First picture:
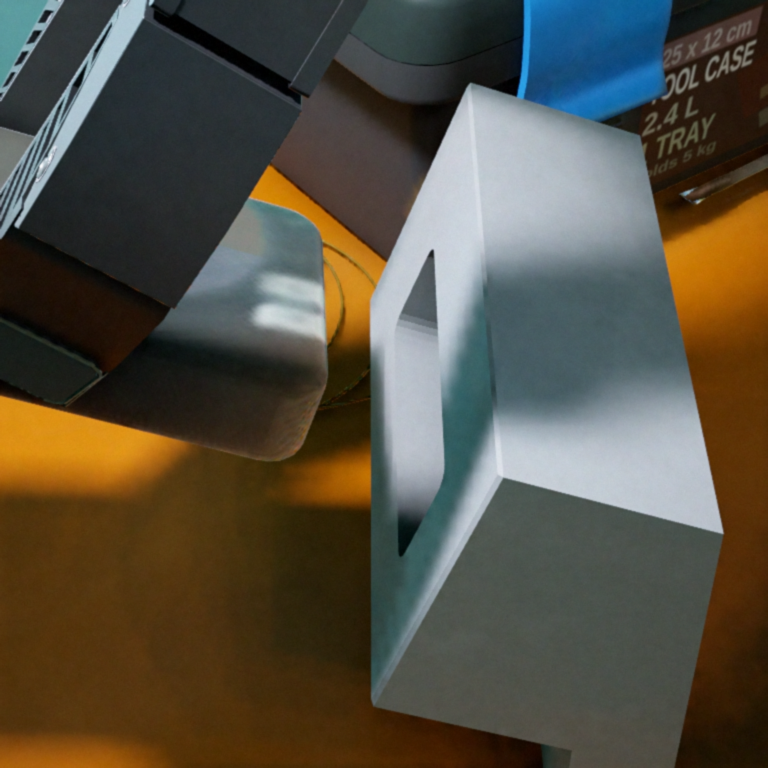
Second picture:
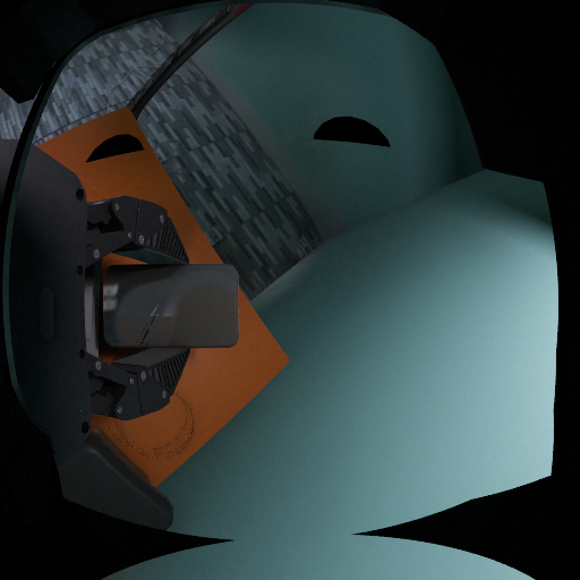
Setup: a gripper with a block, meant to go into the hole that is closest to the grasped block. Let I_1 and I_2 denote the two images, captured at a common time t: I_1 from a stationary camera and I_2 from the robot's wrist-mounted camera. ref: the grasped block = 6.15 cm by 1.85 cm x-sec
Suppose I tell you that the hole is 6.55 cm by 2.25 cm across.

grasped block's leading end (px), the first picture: (313, 337)
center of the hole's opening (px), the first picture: (417, 394)
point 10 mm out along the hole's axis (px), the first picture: (366, 381)
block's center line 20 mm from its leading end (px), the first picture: (208, 309)
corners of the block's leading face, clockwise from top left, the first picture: (325, 223), (332, 383), (300, 463), (297, 297)
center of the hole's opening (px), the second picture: (86, 299)
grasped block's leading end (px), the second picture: (106, 305)
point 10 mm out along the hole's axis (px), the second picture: (96, 299)
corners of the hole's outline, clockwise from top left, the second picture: (83, 256), (95, 263), (91, 340), (78, 340)
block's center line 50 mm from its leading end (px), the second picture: (165, 306)
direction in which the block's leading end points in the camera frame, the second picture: [-0.97, 0.00, -0.26]
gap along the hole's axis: 21 mm
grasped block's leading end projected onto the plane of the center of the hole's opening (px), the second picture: (84, 305)
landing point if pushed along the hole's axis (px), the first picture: (421, 366)

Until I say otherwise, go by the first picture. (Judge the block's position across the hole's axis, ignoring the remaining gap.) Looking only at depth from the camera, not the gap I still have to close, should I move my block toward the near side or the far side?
Toward the near side.

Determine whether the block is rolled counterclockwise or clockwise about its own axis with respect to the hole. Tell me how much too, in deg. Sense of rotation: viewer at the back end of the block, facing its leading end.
counterclockwise, 7°

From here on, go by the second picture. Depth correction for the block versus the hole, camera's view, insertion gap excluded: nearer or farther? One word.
farther

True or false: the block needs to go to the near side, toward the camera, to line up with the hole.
False
